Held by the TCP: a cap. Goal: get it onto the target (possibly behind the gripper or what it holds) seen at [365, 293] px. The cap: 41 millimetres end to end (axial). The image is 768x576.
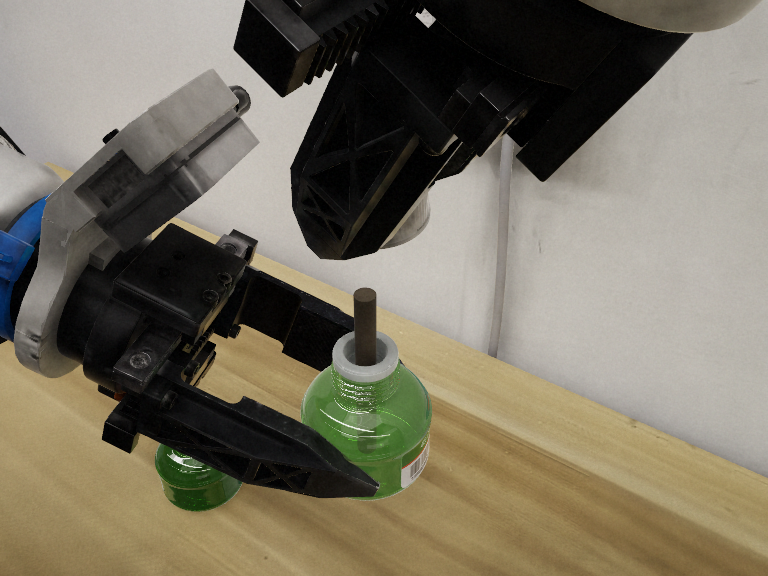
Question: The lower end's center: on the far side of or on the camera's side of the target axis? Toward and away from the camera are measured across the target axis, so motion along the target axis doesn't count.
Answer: Camera's side
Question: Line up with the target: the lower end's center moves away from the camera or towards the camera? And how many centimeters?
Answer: Away, 0.25 cm
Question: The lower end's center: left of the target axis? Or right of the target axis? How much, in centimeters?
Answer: Right, 0.40 cm
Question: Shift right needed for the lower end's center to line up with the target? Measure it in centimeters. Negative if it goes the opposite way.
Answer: -0.40
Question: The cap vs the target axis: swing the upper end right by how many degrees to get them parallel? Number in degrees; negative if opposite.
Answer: 5.4
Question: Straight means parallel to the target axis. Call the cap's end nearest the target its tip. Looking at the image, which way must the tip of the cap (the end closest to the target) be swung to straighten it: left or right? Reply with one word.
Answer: left
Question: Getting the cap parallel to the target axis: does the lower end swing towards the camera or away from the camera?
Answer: Towards
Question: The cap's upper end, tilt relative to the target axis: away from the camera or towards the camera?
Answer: Towards
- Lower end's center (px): (378, 215)
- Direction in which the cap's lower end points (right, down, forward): [0.08, 0.71, 0.70]
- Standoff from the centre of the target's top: 2.92 cm
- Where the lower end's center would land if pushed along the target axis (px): (378, 299)
